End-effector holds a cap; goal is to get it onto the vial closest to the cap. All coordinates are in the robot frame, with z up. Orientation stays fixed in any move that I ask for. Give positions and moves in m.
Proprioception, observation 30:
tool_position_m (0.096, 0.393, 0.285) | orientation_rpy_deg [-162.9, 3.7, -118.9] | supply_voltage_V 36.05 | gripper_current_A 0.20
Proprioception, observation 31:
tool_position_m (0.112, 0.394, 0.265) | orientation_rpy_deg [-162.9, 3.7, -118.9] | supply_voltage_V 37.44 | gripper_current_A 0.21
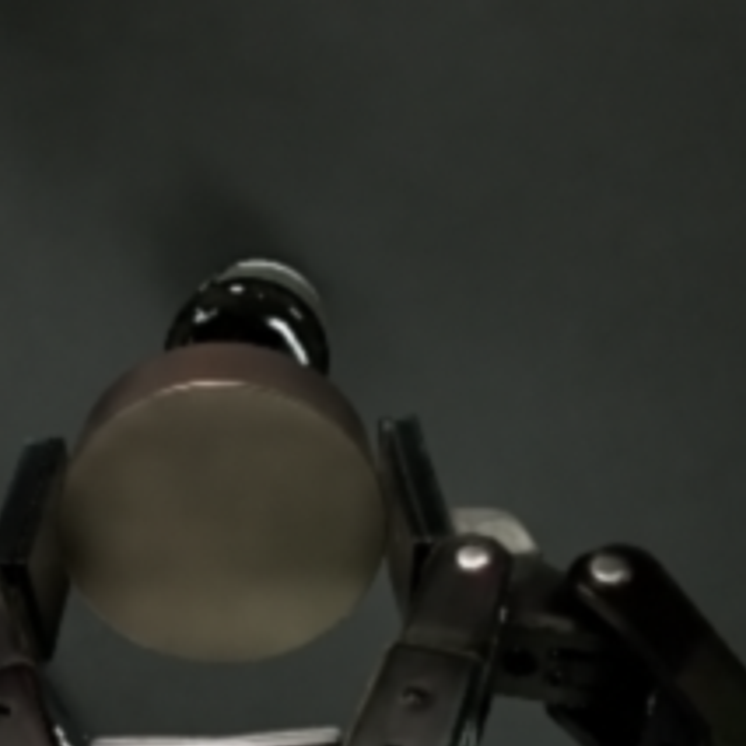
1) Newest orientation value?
[-162.9, 3.7, -118.9]
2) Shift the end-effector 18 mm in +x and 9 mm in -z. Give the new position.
(0.130, 0.394, 0.256)
